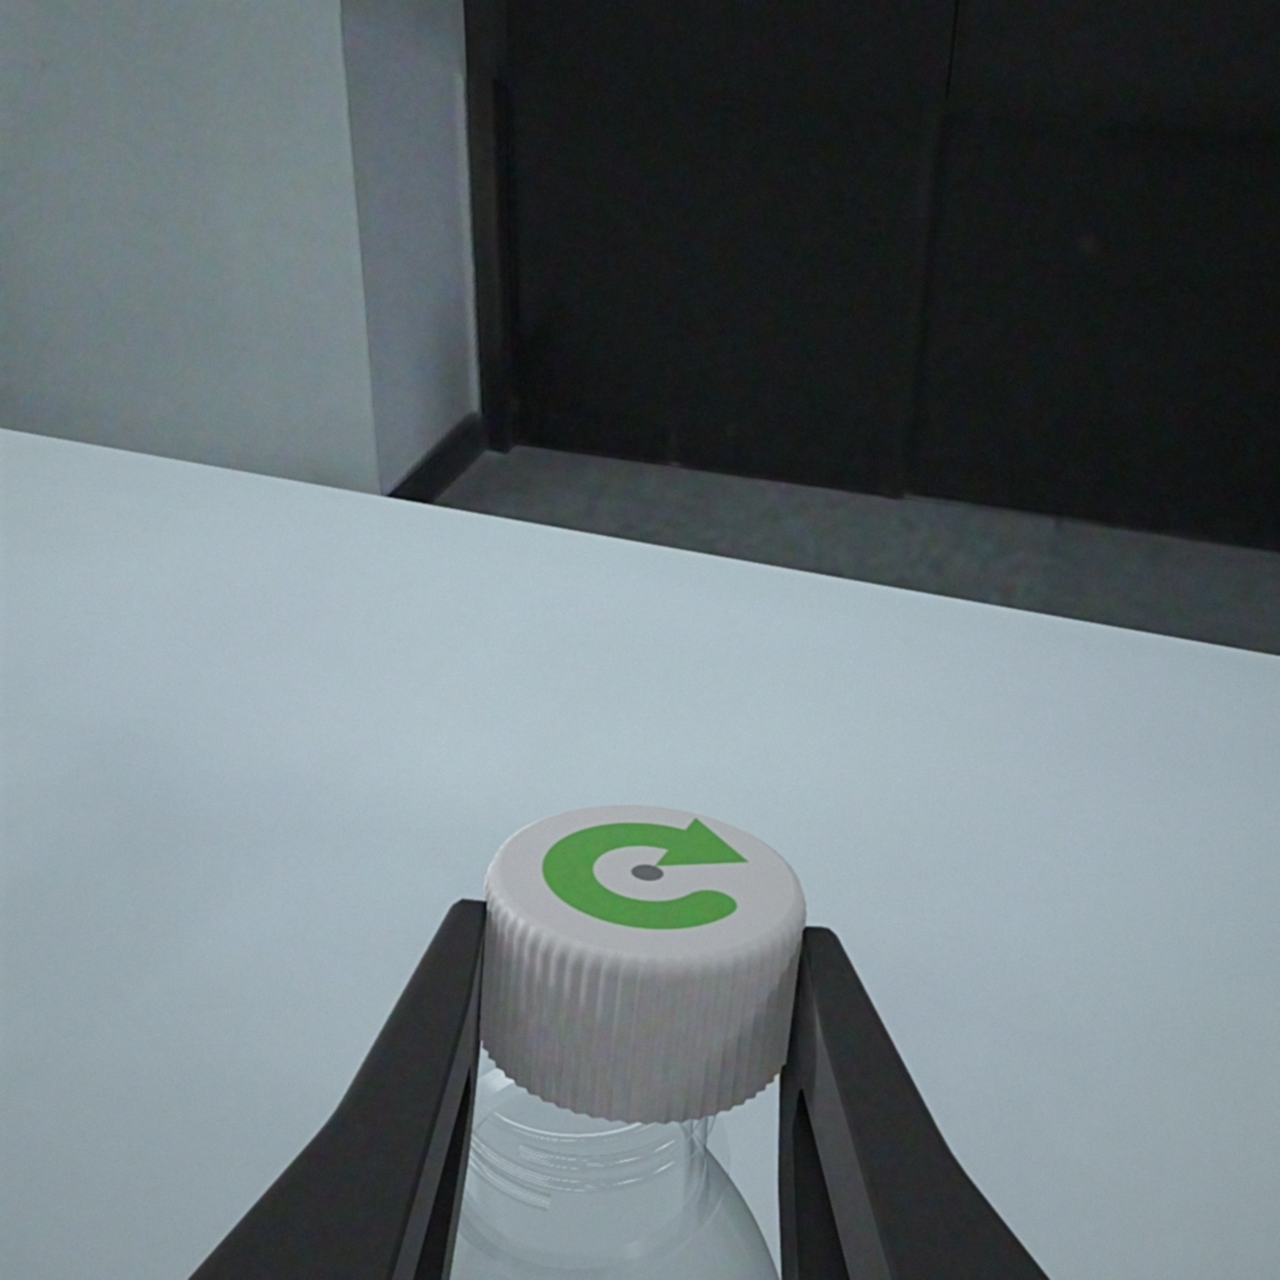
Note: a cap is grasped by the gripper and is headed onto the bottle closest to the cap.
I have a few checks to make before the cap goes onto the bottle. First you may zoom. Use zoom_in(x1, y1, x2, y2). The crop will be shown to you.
zoom_in(280, 680, 880, 1280)
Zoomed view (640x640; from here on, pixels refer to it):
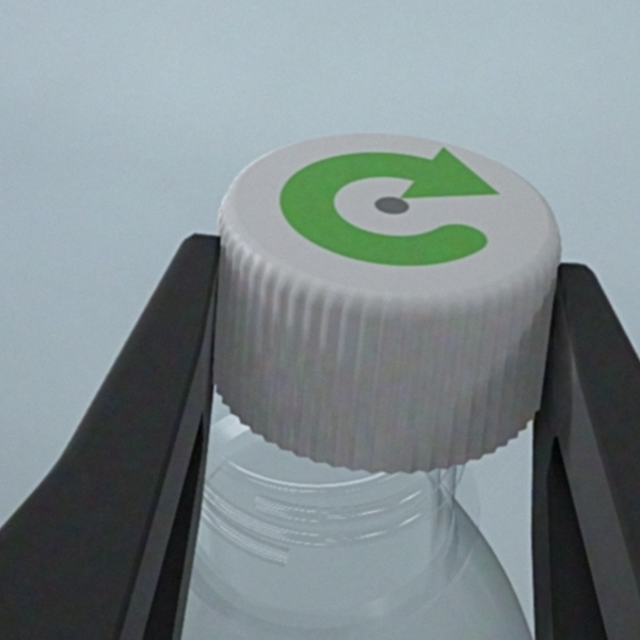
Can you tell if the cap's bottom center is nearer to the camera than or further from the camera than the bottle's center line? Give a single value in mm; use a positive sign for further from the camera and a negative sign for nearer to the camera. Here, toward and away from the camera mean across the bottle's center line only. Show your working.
Bottom at [376, 363], bottle at [318, 383]
Gap along the axis ≈ 4.9 mm
Pushed straight on, it lands at [376, 402]
Its miss has a component of 19.1 px nearer to the camera
Scale that way ≈ 7.64 px/mm
Offset = 19.1 / 7.64 = 2.5 mm
Answer: -2.5
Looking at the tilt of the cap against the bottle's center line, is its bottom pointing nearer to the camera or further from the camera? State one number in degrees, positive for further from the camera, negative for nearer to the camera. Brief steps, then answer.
If it were straight, the cap would be seen about 46° from end-on
It's seen about 55° from end-on
Its tail end leans 55 - 46 = 9° further from the camera, so its bottom points nearer to the camera
Answer: -9
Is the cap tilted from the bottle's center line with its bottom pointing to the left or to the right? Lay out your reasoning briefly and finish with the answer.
Bottom at [376, 363]
10 mm back along its center line: [385, 272]
If it were straight, that would be at [377, 282]
The difference has a component of 8.1 px to the right
At about 10.96 px/mm, that's 8.1 / 10.96 = 0.7 mm
Its tail end leans asin(0.7 / 10) = 4° that way, so its bottom points to the left
Answer: Left
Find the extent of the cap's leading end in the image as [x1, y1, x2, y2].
[207, 272, 543, 474]
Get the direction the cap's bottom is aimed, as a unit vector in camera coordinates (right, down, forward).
[-0.08, 0.93, 0.35]
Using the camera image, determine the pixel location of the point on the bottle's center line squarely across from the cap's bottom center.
[318, 345]
